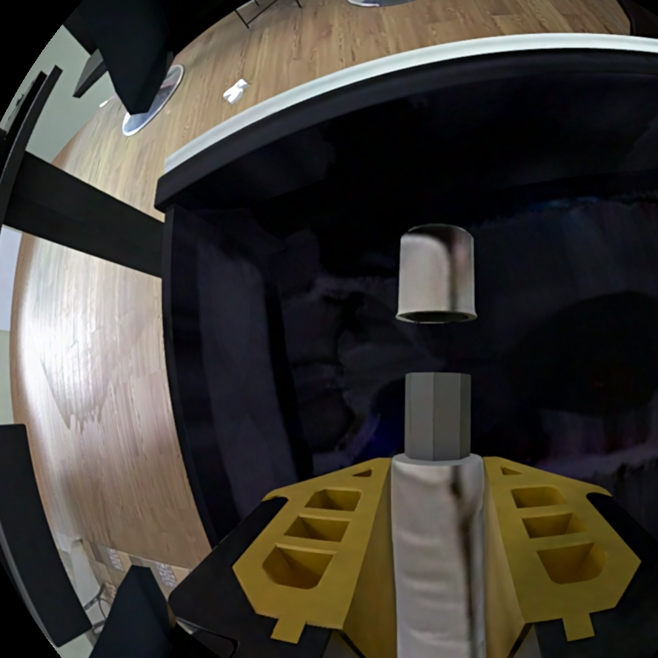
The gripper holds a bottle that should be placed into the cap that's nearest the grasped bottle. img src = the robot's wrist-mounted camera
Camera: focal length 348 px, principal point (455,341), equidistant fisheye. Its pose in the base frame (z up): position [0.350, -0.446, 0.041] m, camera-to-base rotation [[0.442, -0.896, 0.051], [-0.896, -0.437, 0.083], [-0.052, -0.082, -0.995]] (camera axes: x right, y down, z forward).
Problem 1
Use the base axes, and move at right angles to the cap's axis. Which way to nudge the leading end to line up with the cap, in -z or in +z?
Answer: -z
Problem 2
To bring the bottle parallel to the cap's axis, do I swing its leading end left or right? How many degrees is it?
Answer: 0.5 degrees left
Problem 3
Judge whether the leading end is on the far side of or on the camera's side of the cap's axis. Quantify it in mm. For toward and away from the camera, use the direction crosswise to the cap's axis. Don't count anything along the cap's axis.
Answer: 7 mm to the camera's side
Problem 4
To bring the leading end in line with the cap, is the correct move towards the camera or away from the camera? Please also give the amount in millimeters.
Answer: 7 mm away
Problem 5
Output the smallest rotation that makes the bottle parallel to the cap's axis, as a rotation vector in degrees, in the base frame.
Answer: [2, -4, 0]
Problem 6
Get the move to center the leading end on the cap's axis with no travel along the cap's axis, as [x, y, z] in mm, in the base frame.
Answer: [-0.5, 0.9, -7.0]
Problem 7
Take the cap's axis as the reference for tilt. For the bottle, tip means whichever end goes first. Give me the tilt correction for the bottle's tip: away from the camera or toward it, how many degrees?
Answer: Toward the camera, 4.5°
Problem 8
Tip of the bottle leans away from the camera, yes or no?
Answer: Yes
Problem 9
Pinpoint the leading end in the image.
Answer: (437,374)
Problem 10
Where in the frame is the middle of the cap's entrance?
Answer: (436,317)
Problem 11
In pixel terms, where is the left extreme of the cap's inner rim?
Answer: (404,317)
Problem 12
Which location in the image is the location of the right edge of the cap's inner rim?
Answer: (469,317)
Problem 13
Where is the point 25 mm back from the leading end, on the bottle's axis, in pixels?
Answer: (437,467)
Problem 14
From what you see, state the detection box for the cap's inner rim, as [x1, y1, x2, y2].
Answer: [404, 312, 468, 322]
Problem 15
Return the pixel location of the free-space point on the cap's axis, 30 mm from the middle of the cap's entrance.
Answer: (437,421)
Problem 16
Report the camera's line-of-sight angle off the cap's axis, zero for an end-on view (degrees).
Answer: 81.0
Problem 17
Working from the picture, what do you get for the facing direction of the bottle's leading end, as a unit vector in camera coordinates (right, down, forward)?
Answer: [0.00, -0.99, 0.17]
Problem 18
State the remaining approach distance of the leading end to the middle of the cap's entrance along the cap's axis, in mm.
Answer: 16 mm
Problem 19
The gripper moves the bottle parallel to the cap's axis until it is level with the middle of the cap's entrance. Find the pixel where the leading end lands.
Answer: (437,313)
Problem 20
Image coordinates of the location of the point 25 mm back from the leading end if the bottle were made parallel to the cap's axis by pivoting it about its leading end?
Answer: (438,465)
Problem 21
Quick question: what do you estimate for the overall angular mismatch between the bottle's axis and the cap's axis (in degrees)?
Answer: 4.5
